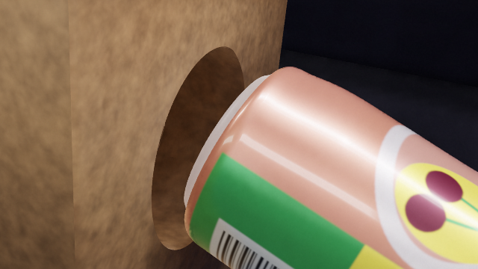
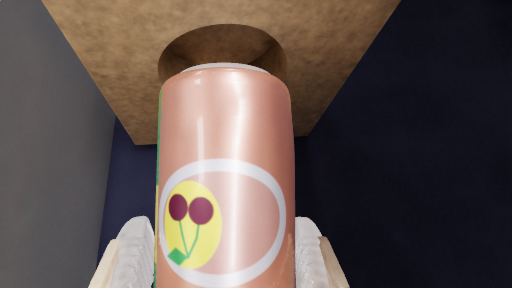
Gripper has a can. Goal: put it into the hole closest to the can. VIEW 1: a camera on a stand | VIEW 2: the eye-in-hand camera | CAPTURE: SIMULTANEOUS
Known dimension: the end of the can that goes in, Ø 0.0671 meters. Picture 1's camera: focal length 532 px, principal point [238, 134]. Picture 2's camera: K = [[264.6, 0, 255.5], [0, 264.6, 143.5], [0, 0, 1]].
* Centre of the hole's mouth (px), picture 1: [205, 148]
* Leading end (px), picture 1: [230, 142]
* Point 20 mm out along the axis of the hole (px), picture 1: [260, 163]
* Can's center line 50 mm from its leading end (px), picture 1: [361, 226]
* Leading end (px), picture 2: [227, 83]
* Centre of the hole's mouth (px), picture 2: [225, 75]
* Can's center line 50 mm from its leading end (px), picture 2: [227, 179]
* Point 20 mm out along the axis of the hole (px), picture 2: [228, 106]
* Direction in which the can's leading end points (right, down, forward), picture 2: [-0.01, -0.99, 0.13]
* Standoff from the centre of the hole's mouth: 8.7 mm
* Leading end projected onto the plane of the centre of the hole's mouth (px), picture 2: [225, 70]
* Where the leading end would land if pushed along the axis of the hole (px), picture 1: [206, 136]
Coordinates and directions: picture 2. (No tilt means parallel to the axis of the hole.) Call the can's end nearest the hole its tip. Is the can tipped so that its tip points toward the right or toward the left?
Its tip points toward the right.
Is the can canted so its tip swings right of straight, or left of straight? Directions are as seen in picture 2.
Right
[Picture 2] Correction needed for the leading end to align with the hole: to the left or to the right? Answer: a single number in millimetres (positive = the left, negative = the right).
0.7
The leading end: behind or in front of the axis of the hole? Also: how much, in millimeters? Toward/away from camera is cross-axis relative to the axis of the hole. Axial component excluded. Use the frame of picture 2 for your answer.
In front, 4.6 mm
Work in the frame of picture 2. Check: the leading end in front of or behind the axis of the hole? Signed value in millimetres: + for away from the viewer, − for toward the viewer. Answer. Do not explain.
-4.6
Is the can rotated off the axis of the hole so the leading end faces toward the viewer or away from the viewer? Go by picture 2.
Toward
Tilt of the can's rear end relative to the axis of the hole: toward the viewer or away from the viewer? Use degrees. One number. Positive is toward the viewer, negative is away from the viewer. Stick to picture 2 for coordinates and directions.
-17
